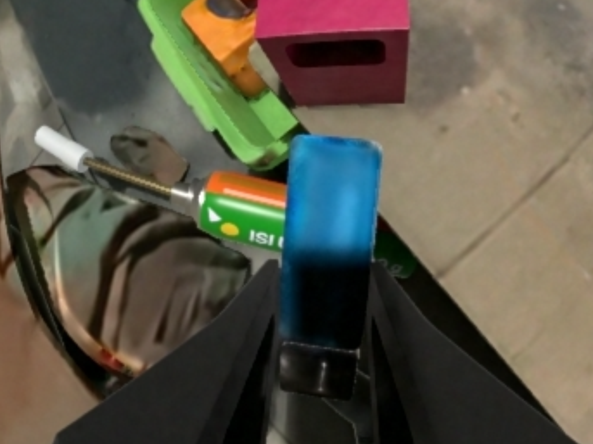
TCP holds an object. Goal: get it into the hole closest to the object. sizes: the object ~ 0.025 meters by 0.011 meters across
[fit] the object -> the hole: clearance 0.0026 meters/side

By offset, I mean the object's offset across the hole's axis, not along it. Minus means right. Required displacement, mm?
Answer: 0.9 mm
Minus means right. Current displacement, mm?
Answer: -0.9 mm
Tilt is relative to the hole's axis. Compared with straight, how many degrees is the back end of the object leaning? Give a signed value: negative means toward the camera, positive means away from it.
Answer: +12.8°
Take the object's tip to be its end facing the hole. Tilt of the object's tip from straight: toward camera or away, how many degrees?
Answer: Toward, 12.8°
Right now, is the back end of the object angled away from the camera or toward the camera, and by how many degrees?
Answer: Away from the camera, 12.8 degrees
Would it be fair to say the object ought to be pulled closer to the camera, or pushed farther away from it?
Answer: pushed
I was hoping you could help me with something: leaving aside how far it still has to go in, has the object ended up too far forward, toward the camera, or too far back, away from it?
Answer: forward
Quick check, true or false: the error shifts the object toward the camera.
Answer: True
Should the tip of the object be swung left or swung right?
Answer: It should be swung left.
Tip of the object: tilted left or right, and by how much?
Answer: Right by 3.9°
